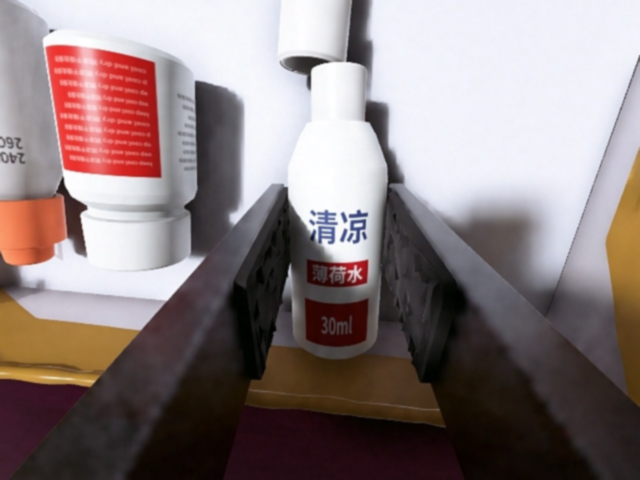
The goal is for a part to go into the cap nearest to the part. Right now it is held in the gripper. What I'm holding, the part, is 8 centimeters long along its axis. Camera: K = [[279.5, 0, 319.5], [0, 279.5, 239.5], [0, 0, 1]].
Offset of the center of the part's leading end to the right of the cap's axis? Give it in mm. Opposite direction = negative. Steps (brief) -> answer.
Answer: Leading end at (338, 70), cap at (311, 67)
Gap along the axis ≈ 1.3 mm
Pushed straight in, it lands at (339, 64)
Its miss has a component of 27.6 px to the right
Scale that way ≈ 3.76 px/mm
Offset = 27.6 / 3.76 = 7.3 mm
Answer: 7.3
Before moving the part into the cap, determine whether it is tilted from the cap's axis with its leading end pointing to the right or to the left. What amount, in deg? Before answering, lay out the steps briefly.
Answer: Leading end at (338, 70)
50 mm back along its center line: (335, 251)
If it were straight, that would be at (319, 252)
The difference has a component of 16.5 px to the right
At about 3.22 px/mm, that's 16.5 / 3.22 = 5.1 mm
Its back end leans asin(5.1 / 50) = 6° that way, so its leading end points to the left
Answer: Left, 6°
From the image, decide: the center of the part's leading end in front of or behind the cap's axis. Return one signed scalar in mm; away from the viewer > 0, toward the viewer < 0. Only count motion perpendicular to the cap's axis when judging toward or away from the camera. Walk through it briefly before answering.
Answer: Leading end at (338, 70), cap at (311, 67)
Gap along the axis ≈ 1.3 mm
Pushed straight in, it lands at (339, 64)
Its miss has a component of 6.0 px toward the viewer
Scale that way ≈ 1.21 px/mm
Offset = 6.0 / 1.21 = 5.0 mm
Answer: -5.0
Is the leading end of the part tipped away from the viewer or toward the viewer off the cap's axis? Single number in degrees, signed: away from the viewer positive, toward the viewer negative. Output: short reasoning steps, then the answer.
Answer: If it were straight, the part would be seen about 75° from end-on
It's seen about 76° from end-on
Its back end leans 76 - 75 = 1° away from the viewer, so its leading end points toward the viewer
Answer: -1
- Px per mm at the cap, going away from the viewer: 1.2
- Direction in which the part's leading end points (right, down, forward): [0.00, -0.96, -0.29]
